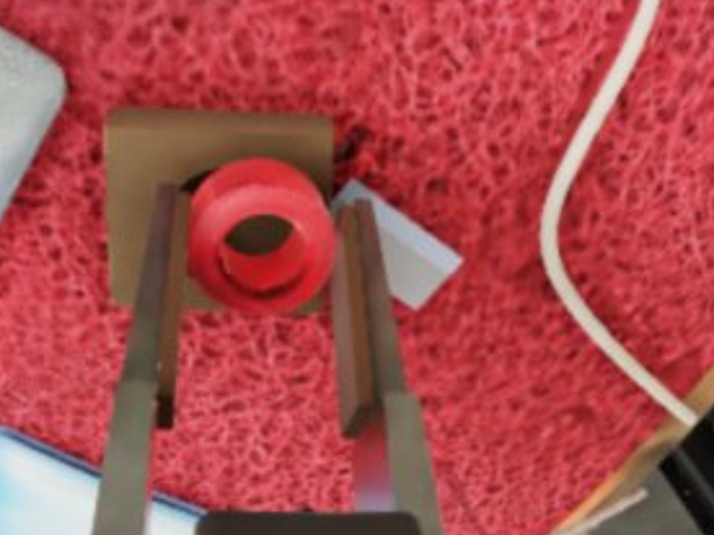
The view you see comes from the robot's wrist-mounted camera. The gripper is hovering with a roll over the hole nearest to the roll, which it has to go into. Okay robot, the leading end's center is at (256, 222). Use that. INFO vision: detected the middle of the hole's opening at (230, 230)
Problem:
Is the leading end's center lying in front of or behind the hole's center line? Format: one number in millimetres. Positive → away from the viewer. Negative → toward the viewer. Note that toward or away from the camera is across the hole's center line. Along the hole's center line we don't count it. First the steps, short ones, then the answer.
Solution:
Leading end at (256, 222), hole at (230, 230)
Gap along the axis ≈ 5.1 mm
Pushed straight in, it lands at (255, 213)
Its miss has a component of 18.3 px toward the viewer
Scale that way ≈ 3.91 px/mm
Offset = 18.3 / 3.91 = 4.7 mm
=> -4.7
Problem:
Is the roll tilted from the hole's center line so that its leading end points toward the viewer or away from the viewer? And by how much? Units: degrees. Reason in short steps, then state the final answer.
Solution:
Leading end at (256, 222)
10 mm back along its center line: (260, 242)
If it were straight, that would be at (256, 242)
The difference has a component of 0.6 px toward the viewer
At about 4.21 px/mm, that's 0.6 / 4.21 = 0.1 mm
Its back end leans asin(0.1 / 10) = 1° that way, so its leading end points away from the viewer
=> away, 1°
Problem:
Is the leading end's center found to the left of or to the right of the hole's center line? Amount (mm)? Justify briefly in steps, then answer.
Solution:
Leading end at (256, 222), hole at (230, 230)
Gap along the axis ≈ 5.1 mm
Pushed straight in, it lands at (255, 213)
Its miss has a component of 24.8 px to the right
Scale that way ≈ 4.37 px/mm
Offset = 24.8 / 4.37 = 5.7 mm
=> right, 5.7 mm
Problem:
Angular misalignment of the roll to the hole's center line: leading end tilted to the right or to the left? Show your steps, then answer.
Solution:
Leading end at (256, 222)
10 mm back along its center line: (260, 242)
If it were straight, that would be at (256, 242)
The difference has a component of 4.1 px to the right
At about 4.77 px/mm, that's 4.1 / 4.77 = 0.9 mm
Its back end leans asin(0.9 / 10) = 5° that way, so its leading end points to the left
=> left
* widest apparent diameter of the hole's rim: 137 px
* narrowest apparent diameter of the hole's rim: 121 px
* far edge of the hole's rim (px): (230, 289)
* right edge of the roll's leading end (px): (324, 220)
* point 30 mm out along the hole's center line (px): (228, 297)
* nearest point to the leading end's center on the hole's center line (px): (230, 240)
